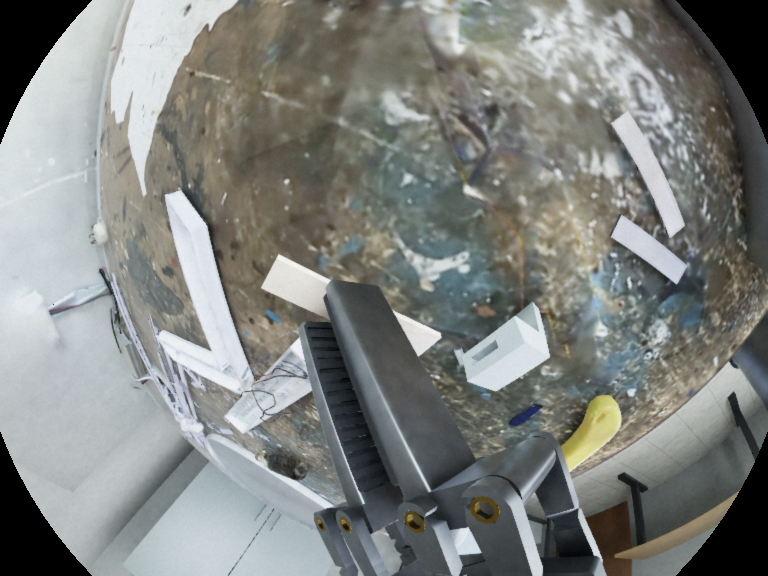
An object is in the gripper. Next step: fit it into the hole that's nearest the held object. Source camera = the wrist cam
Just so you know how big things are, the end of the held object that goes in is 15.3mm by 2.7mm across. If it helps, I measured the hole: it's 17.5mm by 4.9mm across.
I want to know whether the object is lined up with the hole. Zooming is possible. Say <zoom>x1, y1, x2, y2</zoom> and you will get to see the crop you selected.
<zoom>380, 290, 550, 460</zoom>
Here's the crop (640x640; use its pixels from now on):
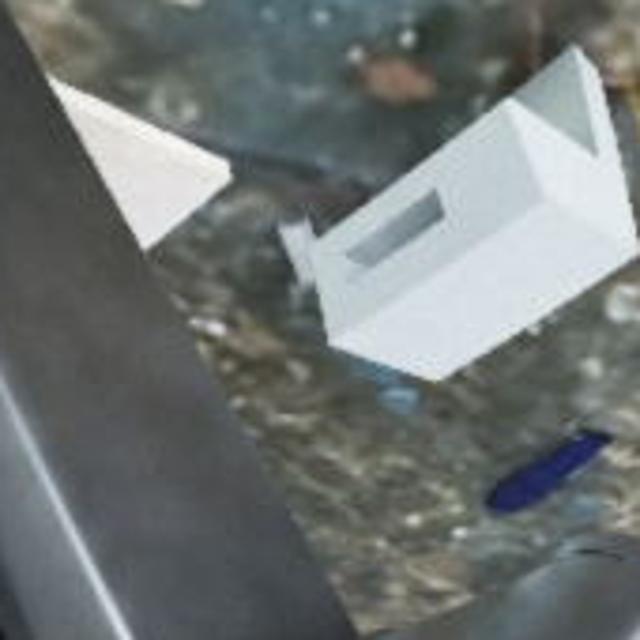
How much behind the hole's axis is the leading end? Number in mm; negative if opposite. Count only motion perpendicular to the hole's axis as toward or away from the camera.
2
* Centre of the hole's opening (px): [391, 237]
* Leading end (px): [186, 207]
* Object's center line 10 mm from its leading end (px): [120, 178]
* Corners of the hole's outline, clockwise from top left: [340, 255], [436, 187], [445, 217], [347, 284]
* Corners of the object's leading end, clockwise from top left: [145, 233], [227, 161], [231, 178], [148, 250]
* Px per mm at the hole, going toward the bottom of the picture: 7.5
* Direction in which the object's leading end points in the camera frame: [0.83, 0.43, 0.36]
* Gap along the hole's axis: 31 mm
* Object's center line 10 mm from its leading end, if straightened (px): [120, 178]
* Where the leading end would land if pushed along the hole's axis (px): [359, 281]
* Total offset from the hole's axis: 7 mm
